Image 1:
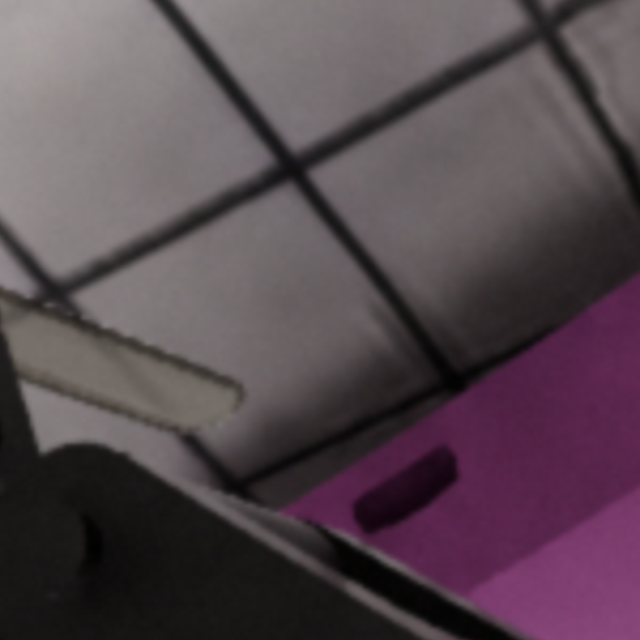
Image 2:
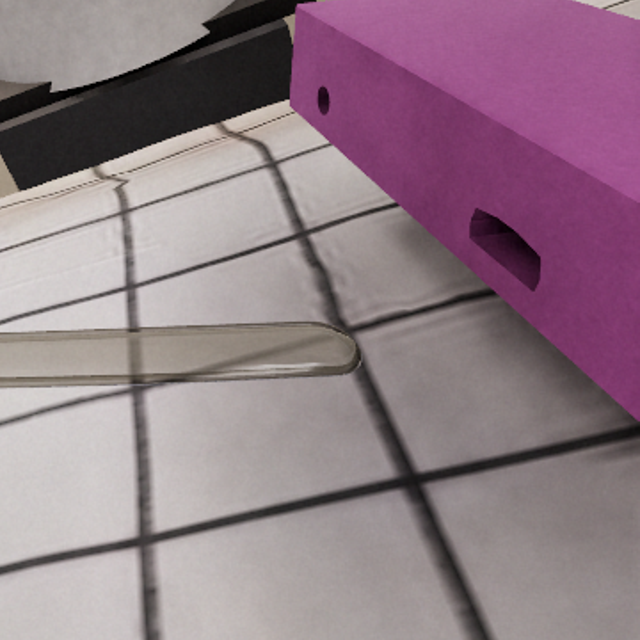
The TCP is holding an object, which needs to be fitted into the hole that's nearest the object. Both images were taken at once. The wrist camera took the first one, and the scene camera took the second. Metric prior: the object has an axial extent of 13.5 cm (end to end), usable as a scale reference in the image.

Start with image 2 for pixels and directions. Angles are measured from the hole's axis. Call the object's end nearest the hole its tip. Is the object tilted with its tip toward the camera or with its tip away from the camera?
It's tilted 3° with its tip away from the camera.
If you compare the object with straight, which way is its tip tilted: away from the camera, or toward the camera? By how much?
Away from the camera, 3 degrees
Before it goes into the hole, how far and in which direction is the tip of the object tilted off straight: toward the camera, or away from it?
3° away from the camera
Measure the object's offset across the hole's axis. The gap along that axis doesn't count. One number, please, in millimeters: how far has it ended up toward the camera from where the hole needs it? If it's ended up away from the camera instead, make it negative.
+0.7 mm
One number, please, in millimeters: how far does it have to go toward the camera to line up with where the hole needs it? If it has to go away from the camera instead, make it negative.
-0.7 mm
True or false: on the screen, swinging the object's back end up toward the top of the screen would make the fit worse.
True
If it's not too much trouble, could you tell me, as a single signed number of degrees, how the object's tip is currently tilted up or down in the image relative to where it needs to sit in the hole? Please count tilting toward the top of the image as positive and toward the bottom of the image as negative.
-5°
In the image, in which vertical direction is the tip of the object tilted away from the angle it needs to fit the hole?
Down
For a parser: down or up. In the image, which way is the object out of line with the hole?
down
